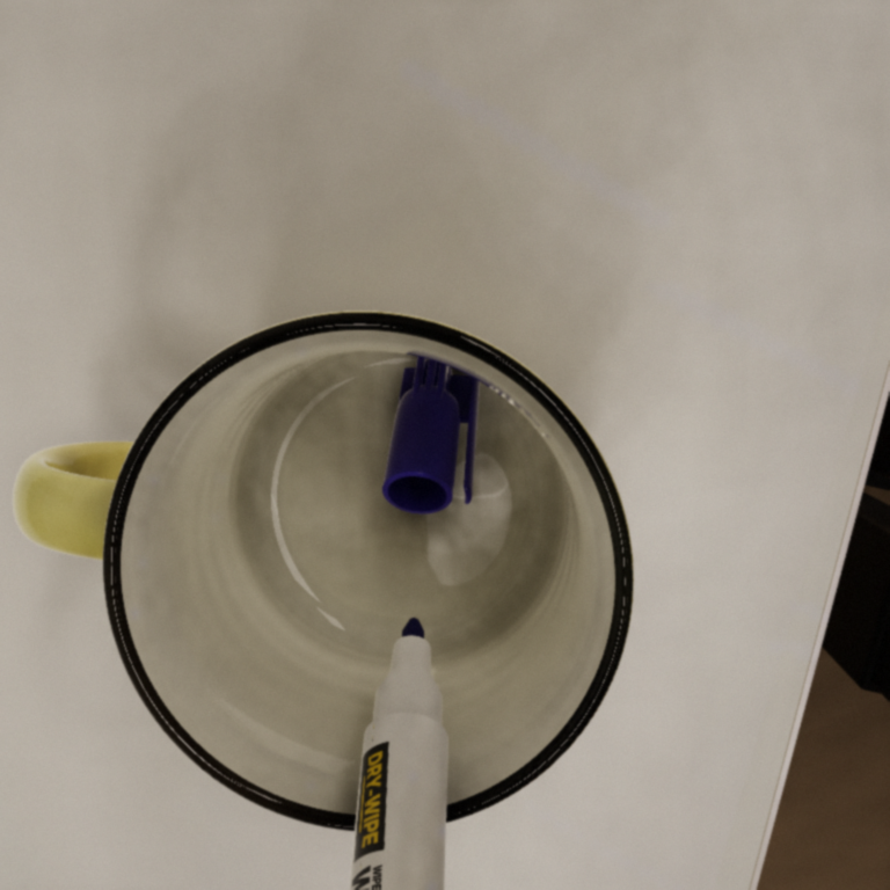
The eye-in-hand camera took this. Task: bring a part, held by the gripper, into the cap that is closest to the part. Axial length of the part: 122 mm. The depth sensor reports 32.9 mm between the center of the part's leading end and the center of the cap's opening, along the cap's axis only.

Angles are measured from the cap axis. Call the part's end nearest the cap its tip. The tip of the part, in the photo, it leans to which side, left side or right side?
left
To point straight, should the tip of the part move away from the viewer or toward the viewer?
toward
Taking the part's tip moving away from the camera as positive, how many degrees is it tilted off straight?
14°
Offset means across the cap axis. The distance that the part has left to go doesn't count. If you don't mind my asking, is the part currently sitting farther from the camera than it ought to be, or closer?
closer
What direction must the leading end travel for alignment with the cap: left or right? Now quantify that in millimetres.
3 mm left
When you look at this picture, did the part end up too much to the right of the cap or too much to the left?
right
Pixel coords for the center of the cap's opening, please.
(417, 494)
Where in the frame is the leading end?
(414, 619)
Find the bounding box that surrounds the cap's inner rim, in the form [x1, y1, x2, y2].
[387, 476, 446, 511]
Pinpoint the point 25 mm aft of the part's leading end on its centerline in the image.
(407, 722)
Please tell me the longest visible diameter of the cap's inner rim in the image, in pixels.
59
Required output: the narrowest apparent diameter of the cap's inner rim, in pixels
34
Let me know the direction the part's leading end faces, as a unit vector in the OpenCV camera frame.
[0.02, -0.61, 0.79]
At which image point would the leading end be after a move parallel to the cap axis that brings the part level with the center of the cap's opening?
(431, 487)
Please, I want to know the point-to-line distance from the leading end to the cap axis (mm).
4
